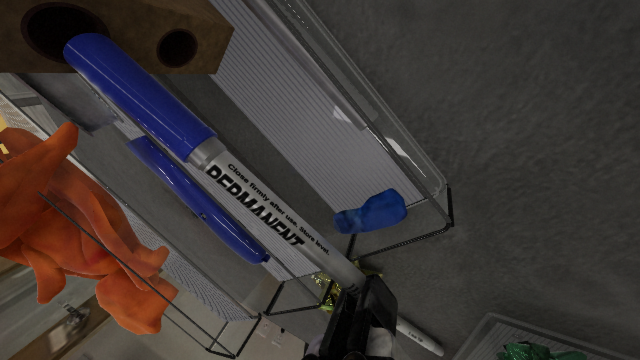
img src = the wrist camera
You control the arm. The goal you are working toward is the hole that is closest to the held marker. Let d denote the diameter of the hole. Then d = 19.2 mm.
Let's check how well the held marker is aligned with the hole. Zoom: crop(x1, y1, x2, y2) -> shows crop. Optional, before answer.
crop(0, 0, 330, 330)
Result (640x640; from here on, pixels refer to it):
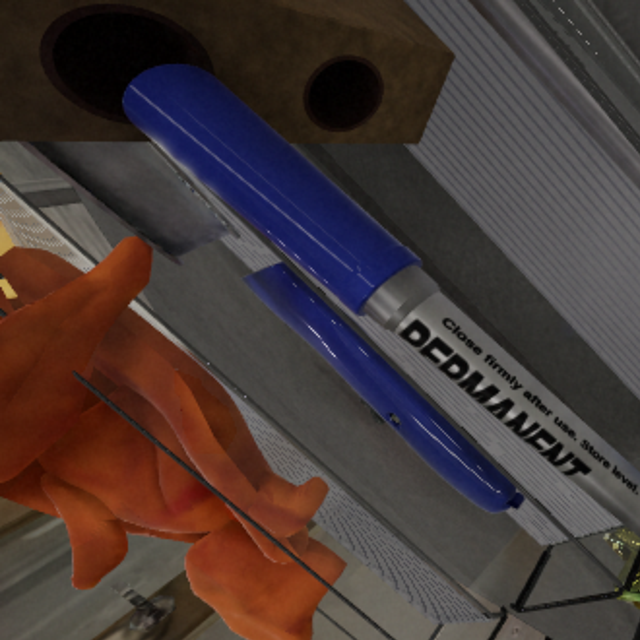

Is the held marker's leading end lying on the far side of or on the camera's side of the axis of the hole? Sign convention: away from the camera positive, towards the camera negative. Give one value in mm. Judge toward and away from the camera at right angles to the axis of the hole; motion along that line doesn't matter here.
2.1

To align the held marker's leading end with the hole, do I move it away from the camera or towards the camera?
towards

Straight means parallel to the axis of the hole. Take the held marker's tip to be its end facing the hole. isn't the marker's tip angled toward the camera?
yes

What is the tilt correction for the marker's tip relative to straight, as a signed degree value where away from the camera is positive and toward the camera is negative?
+9°

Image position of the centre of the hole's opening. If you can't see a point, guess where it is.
[139, 71]

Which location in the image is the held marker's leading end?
[175, 99]

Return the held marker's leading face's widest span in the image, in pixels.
103 px

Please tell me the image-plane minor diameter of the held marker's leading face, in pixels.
72 px

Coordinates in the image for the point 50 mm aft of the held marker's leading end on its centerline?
[402, 297]

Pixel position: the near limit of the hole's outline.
[81, 17]

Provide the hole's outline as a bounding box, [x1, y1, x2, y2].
[53, 12, 206, 119]

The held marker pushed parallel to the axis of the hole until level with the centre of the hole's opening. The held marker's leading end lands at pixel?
[153, 79]
